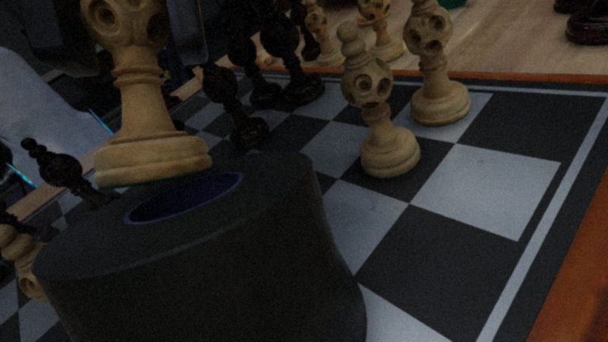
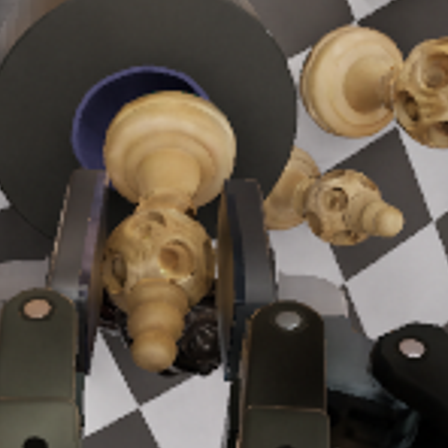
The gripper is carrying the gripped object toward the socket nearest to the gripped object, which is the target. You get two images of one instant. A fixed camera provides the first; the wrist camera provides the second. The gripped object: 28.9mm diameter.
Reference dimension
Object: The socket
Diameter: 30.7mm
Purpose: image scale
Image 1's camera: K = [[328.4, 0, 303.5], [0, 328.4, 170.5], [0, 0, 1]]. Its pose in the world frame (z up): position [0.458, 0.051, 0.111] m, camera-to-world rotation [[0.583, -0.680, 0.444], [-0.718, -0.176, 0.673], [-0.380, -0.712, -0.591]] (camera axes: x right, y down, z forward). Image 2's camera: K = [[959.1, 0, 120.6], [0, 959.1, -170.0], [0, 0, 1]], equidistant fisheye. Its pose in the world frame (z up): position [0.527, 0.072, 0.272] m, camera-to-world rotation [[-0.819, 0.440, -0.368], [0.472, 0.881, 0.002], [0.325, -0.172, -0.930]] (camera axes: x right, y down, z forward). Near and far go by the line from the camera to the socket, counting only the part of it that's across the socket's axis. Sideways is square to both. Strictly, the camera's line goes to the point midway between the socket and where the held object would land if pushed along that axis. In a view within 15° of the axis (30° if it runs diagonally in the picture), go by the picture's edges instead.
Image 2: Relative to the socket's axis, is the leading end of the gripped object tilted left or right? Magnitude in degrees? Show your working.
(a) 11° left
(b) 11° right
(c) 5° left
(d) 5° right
Leading end at [170, 142]
50 mm back along its center line: [161, 292]
If it were straight, that would be at [209, 266]
The difference has a component of 53.4 px left
At about 5.63 px/mm, that's 53.4 / 5.63 = 9.5 mm
Its rear end leans asin(9.5 / 50) = 11° that way, so its leading end points right
Answer: b
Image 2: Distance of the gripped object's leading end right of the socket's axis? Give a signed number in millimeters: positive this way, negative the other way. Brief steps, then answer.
Leading end at [170, 142], socket at [143, 131]
Gap along the axis ≈ 7.0 mm
Pushed straight in, it lands at [165, 129]
Its miss has a component of 21.6 px right
Scale that way ≈ 4.36 px/mm
Offset = 21.6 / 4.36 = 5.0 mm
Answer: 5.0
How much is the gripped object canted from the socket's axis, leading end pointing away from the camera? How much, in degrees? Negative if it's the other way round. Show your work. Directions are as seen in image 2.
Leading end at [170, 142]
50 mm back along its center line: [161, 292]
If it were straight, that would be at [209, 266]
The difference has a component of 15.9 px farther from the camera
At about 4.38 px/mm, that's 15.9 / 4.38 = 3.6 mm
Its rear end leans asin(3.6 / 50) = 4° that way, so its leading end points closer to the camera
Answer: -4
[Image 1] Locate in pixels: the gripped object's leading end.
[158, 177]
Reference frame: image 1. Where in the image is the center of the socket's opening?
[186, 194]
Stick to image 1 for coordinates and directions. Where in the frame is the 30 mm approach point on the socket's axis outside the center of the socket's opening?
[143, 88]
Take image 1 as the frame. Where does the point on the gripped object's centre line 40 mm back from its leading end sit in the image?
[127, 24]
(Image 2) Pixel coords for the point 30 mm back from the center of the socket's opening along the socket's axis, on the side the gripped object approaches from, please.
[160, 195]
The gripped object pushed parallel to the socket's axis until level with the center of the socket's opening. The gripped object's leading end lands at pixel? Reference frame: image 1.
[168, 201]
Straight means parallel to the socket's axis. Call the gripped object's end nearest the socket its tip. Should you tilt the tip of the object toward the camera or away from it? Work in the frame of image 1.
away
